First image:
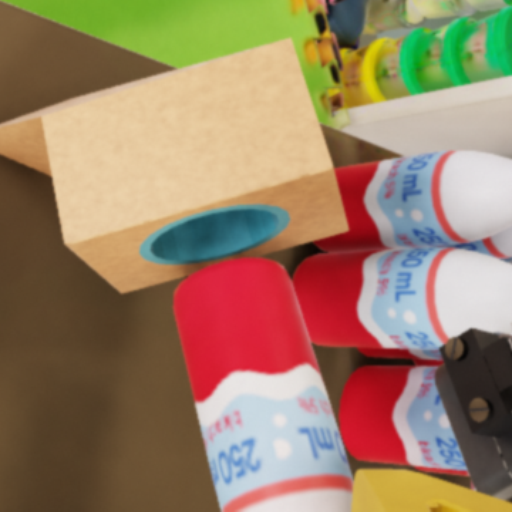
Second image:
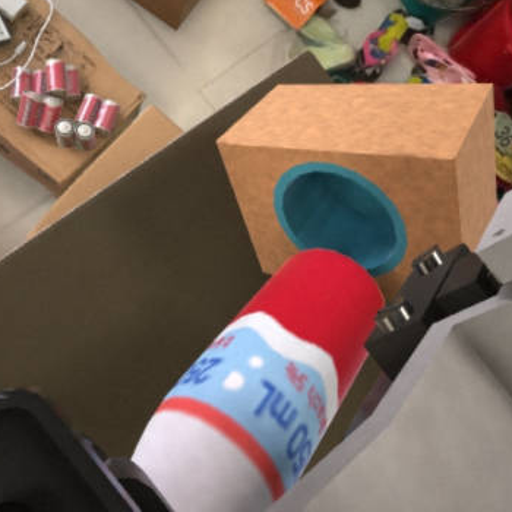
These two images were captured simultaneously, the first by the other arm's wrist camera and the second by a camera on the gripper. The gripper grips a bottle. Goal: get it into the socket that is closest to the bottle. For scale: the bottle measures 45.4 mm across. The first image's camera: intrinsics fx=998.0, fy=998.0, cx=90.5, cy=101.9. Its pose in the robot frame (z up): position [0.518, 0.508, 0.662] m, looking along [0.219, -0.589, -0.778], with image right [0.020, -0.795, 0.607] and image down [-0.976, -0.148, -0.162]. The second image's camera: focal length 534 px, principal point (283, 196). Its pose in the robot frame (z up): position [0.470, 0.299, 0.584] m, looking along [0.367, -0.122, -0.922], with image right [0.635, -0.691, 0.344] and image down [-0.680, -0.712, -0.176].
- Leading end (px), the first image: (228, 282)
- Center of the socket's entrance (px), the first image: (214, 236)
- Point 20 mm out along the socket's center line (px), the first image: (228, 288)
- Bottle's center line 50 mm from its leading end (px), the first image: (263, 409)
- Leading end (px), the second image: (334, 292)
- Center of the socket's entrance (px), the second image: (336, 223)
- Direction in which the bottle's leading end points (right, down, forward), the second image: [0.49, -0.45, 0.74]
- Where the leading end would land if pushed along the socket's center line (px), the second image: (344, 276)
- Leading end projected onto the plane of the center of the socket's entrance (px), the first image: (222, 259)
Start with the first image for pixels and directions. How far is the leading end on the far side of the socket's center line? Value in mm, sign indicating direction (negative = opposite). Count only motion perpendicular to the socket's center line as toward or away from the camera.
28.7
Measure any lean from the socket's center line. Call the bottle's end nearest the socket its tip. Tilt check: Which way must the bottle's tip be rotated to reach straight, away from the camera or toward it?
The tip must be rotated 9° toward the camera.
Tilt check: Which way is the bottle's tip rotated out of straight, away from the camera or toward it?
The tip is rotated 9° away from the camera.
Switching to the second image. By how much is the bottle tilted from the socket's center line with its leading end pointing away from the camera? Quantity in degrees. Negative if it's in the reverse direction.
8
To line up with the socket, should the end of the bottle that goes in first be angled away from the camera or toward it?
toward
